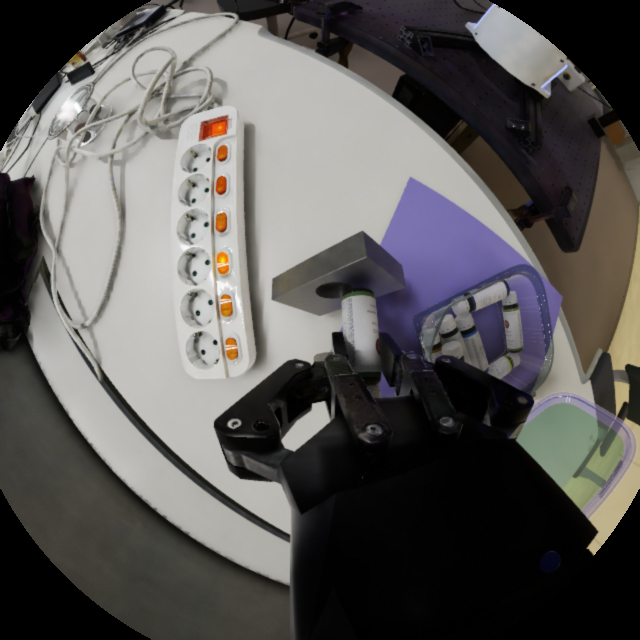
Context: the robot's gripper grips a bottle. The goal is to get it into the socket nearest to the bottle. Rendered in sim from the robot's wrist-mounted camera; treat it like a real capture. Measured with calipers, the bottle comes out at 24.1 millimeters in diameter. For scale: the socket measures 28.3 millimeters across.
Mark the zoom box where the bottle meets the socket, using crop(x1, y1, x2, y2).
crop(270, 250, 420, 400)
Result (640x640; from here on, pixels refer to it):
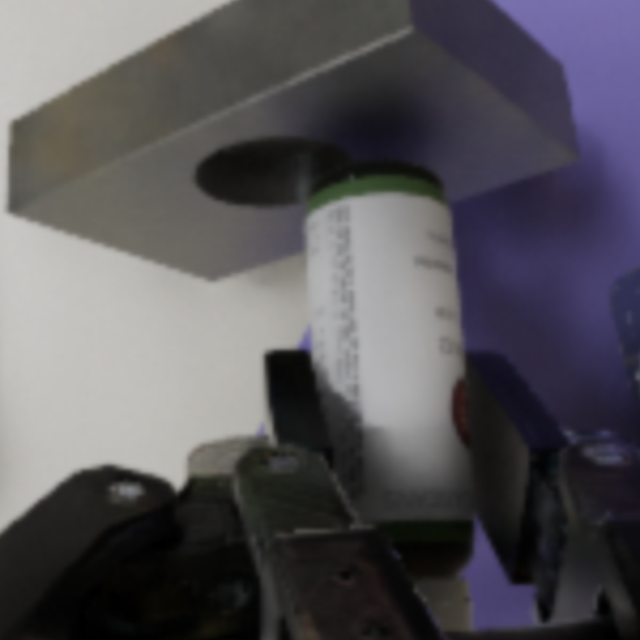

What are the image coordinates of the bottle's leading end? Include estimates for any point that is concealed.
(375, 183)

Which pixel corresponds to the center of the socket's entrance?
(275, 174)

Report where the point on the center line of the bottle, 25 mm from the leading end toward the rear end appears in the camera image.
(385, 327)

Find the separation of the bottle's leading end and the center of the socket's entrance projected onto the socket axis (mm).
5.2

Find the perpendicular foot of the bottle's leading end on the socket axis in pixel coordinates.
(277, 201)

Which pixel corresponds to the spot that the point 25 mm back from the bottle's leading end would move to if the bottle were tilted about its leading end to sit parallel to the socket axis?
(388, 327)

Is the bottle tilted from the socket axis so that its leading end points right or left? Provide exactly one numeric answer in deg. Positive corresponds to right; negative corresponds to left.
1

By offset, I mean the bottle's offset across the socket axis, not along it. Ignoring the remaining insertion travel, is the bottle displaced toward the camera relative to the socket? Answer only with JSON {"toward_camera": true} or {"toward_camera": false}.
{"toward_camera": true}

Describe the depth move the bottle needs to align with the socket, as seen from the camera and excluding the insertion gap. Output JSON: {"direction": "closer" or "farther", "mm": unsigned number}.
{"direction": "farther", "mm": 4.3}
